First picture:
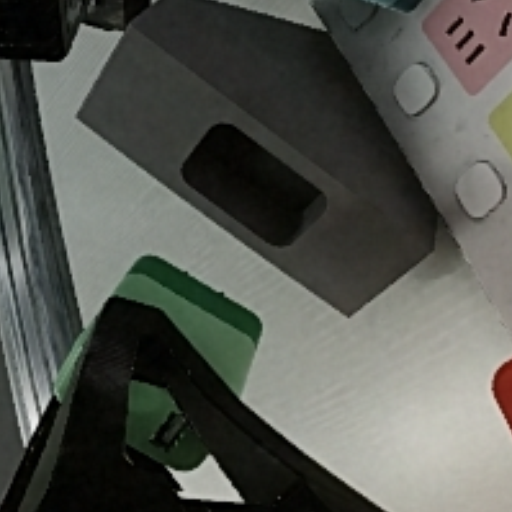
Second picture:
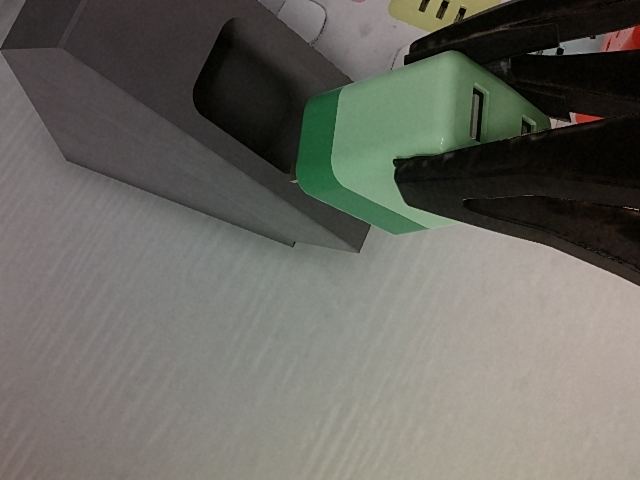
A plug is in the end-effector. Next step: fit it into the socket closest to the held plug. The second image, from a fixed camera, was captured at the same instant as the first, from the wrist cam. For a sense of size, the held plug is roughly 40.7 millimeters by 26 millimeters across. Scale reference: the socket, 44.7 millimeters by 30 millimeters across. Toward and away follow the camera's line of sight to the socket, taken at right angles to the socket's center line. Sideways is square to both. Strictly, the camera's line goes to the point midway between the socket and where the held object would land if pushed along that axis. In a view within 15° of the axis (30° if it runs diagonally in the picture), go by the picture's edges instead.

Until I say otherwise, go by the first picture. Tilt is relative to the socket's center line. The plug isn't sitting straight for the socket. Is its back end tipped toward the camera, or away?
Toward

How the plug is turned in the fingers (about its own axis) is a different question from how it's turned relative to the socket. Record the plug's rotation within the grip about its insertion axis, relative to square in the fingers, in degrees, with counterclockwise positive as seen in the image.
+2°

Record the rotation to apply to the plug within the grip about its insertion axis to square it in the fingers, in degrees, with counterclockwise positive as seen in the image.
-2°

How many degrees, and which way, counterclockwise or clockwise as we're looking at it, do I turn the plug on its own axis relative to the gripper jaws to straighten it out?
2 degrees clockwise

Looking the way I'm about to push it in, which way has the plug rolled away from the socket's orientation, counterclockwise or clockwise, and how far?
Counterclockwise, 8°.

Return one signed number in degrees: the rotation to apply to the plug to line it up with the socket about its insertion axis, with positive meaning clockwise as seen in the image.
8

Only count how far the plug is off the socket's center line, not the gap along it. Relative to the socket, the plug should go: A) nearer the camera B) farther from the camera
A
